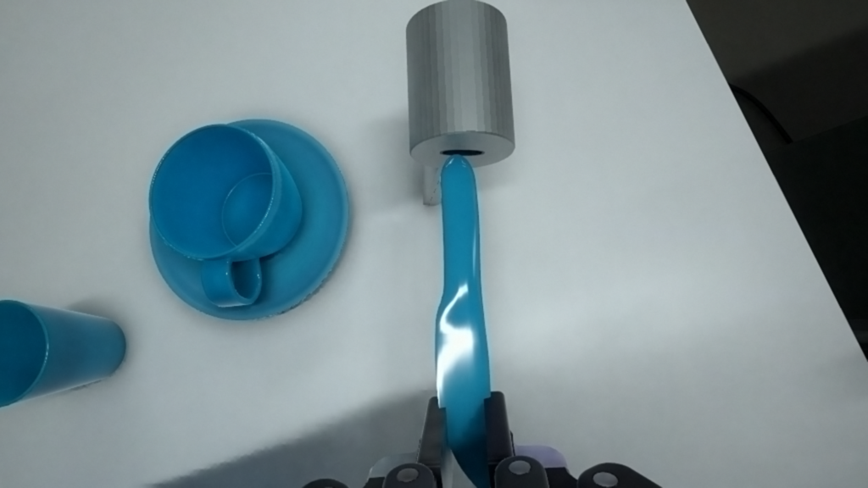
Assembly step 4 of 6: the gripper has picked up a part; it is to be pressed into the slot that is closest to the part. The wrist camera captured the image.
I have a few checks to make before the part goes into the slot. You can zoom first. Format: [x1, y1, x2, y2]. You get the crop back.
[340, 120, 530, 310]
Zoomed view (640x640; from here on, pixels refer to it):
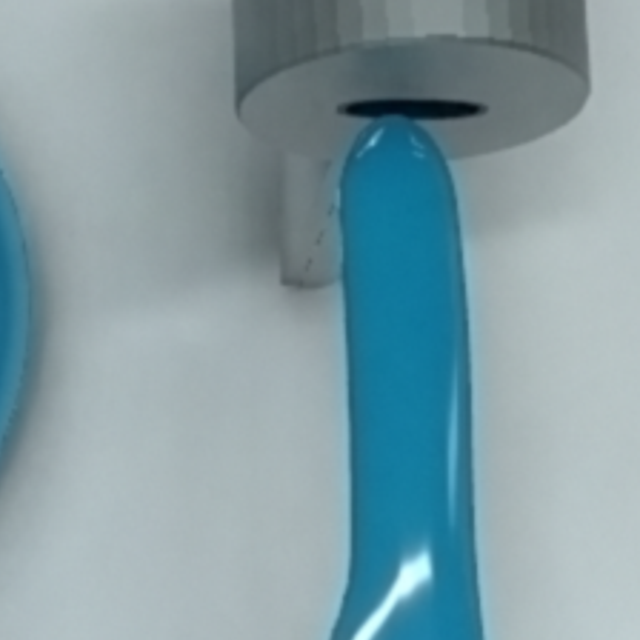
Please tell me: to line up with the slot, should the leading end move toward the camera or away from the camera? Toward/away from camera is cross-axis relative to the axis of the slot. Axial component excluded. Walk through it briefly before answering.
Leading end at [393, 118], slot at [412, 109]
Gap along the axis ≈ 2.5 mm
Pushed straight in, it lands at [392, 94]
Its miss has a component of 16.4 px toward the camera
Scale that way ≈ 3.44 px/mm
Offset = 16.4 / 3.44 = 4.8 mm
Final answer: away
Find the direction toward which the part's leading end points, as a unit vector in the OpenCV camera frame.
[-0.04, -0.98, 0.20]
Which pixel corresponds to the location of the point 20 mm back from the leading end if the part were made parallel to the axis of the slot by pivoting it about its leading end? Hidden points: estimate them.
[402, 315]
